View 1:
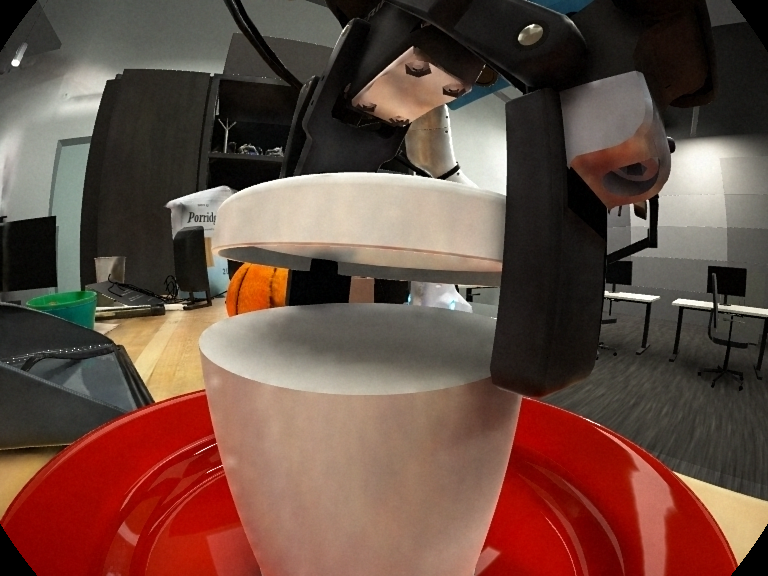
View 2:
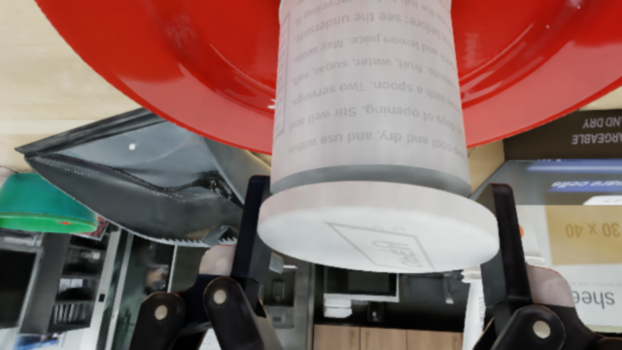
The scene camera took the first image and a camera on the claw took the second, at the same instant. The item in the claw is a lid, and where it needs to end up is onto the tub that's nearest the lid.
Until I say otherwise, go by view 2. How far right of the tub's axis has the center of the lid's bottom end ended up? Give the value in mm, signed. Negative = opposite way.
1.7

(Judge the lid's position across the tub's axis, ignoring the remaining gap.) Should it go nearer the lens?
No

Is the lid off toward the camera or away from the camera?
toward the camera

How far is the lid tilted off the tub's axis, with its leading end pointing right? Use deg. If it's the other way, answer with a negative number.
3

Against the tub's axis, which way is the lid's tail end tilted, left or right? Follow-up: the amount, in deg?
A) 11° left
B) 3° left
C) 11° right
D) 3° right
B

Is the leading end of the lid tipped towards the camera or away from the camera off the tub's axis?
Away

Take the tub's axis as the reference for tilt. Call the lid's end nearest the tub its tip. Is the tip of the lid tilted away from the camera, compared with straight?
Yes
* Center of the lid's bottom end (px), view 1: (390, 273)
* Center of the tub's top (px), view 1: (363, 325)
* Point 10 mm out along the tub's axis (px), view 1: (364, 282)
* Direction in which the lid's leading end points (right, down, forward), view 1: [-0.09, 1.00, -0.02]
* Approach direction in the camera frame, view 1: [-0.02, 0.99, 0.10]
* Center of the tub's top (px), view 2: (366, 197)
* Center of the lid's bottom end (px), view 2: (371, 225)
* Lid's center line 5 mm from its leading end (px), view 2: (370, 239)
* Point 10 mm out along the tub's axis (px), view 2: (366, 223)
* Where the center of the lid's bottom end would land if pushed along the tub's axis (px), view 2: (370, 193)
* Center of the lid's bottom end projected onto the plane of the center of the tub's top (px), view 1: (389, 324)

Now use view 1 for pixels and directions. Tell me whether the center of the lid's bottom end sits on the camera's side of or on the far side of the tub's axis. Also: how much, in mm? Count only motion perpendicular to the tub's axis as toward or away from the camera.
Far side, 1.9 mm

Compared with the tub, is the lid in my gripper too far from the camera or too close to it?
It's too far from the camera.
